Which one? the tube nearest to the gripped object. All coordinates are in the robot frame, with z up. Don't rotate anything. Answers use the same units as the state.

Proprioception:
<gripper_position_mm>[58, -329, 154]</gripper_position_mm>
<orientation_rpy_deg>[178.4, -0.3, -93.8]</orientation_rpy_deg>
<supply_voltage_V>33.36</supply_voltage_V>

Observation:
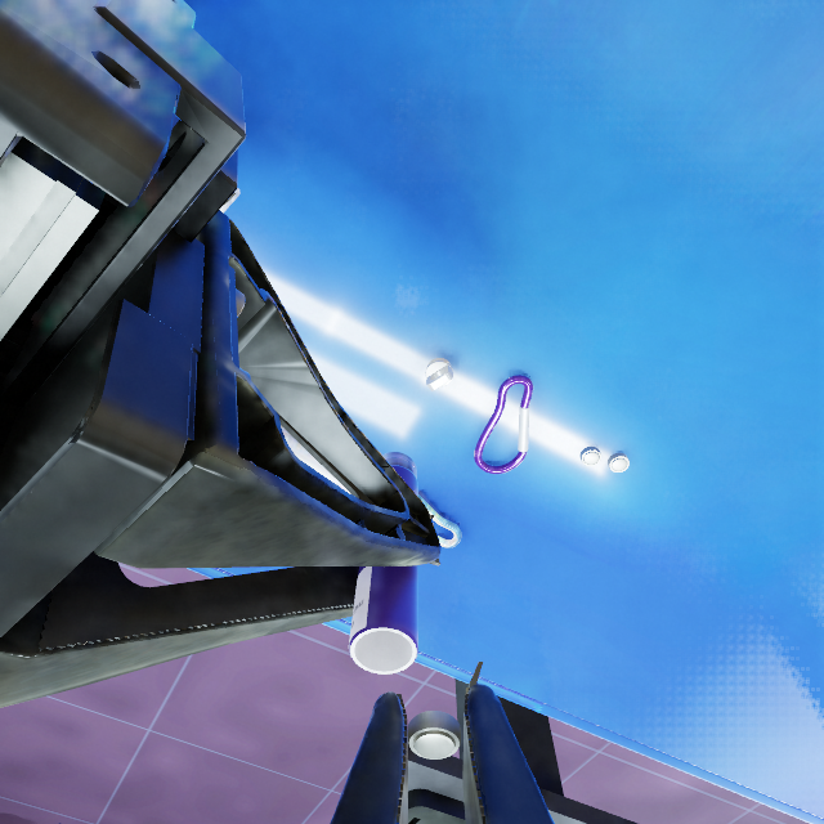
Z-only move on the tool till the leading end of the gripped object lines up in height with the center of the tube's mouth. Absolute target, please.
[58, -329, 141]
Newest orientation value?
[178.4, -0.3, -93.8]
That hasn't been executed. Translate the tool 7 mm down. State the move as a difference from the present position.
[0, 0, -7]
